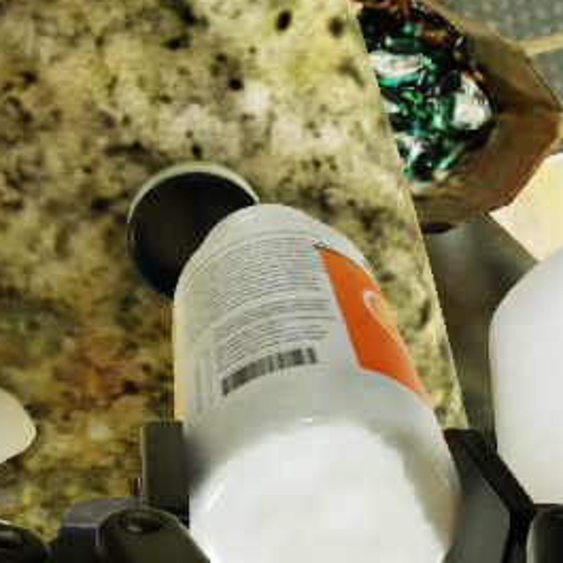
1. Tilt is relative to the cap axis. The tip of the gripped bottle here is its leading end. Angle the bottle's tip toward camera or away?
away
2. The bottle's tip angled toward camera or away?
toward
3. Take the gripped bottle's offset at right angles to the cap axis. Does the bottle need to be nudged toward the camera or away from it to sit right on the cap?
Toward it
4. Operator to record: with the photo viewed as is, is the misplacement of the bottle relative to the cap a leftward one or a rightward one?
Rightward
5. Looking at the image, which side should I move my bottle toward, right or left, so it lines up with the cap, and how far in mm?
Left, 17 mm
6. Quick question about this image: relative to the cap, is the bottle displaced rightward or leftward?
It's displaced rightward.
